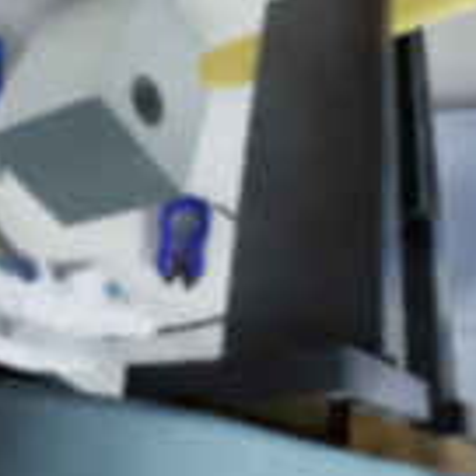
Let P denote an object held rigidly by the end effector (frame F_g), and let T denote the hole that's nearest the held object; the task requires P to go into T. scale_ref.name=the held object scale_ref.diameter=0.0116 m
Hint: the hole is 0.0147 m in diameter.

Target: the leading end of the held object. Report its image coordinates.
[203, 74]
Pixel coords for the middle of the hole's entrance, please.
[147, 100]
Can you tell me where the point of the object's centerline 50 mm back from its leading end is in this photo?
[383, 16]
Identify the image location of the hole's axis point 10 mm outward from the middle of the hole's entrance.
[178, 90]
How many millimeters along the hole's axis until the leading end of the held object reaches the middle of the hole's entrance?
20.1 mm
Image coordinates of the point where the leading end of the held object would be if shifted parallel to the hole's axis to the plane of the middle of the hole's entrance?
[140, 95]
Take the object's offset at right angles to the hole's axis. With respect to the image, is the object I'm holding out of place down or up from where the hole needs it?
up
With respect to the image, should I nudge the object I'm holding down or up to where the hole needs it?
down
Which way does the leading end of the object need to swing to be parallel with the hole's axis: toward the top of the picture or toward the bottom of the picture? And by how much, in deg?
Down, 1 degree
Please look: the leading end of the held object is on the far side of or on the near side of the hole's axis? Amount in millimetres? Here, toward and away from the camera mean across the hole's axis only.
Near side, 3.0 mm
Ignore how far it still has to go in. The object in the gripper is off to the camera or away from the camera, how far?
To the camera, 3.0 mm.
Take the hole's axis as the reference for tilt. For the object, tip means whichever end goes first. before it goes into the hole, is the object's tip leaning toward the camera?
no
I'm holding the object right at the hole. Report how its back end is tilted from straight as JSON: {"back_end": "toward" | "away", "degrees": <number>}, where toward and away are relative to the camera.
{"back_end": "toward", "degrees": 5}
